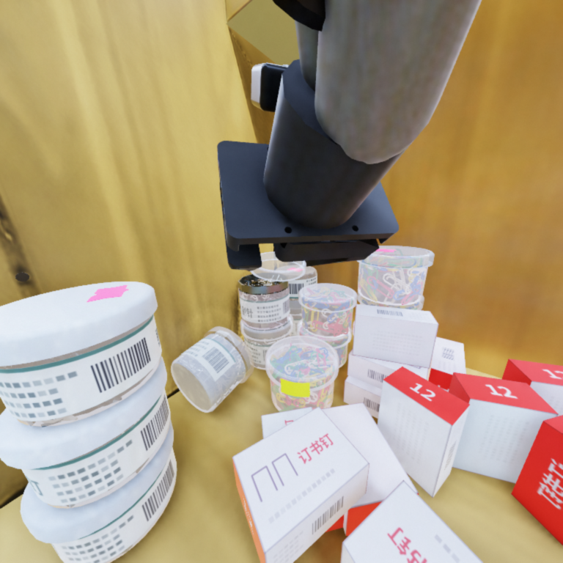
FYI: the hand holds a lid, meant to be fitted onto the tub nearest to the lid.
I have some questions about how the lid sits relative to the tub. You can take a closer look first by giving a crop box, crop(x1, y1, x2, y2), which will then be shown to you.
crop(220, 200, 360, 340)
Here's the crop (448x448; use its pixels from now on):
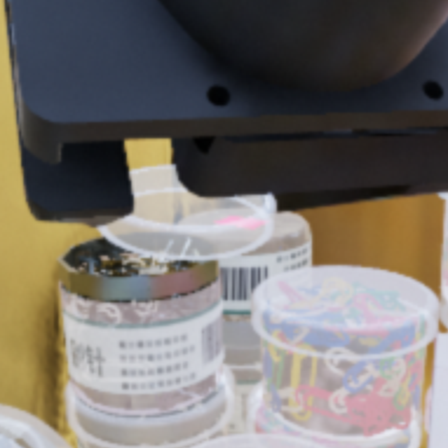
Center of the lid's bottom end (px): x=185, y=220
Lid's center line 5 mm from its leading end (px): x=185, y=205
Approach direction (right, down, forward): [0.04, 0.95, 0.30]
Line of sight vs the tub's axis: 74°
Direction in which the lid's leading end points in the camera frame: [-0.04, 0.89, 0.45]
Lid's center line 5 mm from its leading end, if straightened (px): x=184, y=204
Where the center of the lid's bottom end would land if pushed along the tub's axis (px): x=186, y=243
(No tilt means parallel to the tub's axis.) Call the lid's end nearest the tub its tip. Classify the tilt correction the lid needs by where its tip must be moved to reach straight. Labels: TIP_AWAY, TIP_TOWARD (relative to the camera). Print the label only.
TIP_TOWARD
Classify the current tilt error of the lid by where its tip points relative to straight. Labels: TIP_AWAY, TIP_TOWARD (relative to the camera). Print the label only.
TIP_AWAY
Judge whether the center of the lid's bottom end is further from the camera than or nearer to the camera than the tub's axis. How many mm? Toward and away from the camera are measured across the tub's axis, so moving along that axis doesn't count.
Unclear from this view: somewhere between 3.0 mm further and 15.0 mm further. I'd look again from closer, or from another side.
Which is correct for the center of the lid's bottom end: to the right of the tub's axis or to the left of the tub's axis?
Right
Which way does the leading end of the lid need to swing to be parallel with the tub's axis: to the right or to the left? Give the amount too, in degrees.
Right, 4°
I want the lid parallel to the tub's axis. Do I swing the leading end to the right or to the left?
Right
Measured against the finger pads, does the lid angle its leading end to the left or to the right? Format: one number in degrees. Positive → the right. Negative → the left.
0
